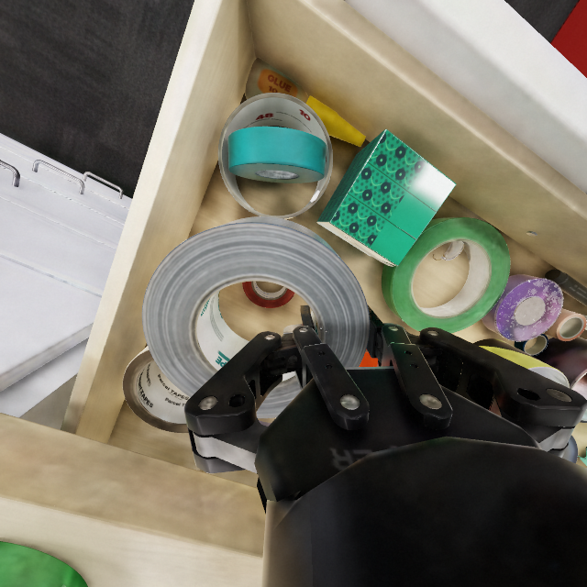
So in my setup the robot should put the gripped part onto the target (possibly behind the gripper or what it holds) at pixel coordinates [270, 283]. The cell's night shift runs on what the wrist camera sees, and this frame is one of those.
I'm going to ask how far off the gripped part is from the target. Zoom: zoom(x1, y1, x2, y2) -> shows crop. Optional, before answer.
zoom(130, 160, 370, 400)
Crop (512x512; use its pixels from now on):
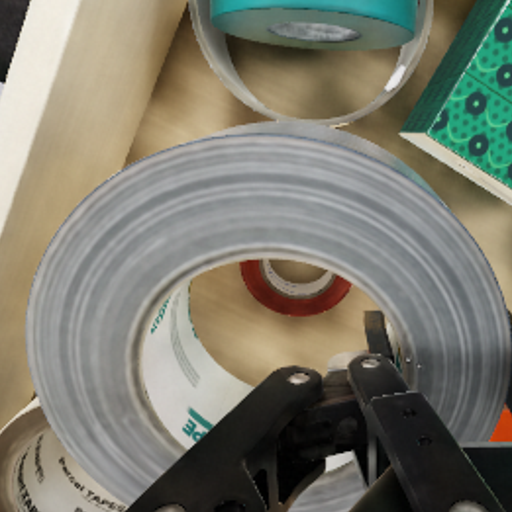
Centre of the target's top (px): (299, 263)
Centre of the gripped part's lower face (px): (289, 311)
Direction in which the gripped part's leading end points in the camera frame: [-0.01, -0.38, 0.93]

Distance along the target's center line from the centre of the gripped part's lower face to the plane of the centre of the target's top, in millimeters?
Hard to tell from this far: probably 35 to 58 mm. A closer look would help.
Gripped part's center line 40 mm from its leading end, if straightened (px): (281, 358)
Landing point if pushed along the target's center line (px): (295, 280)

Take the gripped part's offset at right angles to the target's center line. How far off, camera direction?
9 mm too far from the camera.

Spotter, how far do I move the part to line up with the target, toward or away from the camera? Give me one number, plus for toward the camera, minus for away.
+9 mm

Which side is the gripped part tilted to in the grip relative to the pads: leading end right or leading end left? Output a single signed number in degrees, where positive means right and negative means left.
0

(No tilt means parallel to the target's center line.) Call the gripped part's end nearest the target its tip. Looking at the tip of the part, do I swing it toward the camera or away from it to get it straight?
Away

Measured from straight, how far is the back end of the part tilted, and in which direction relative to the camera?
4°, away from the camera
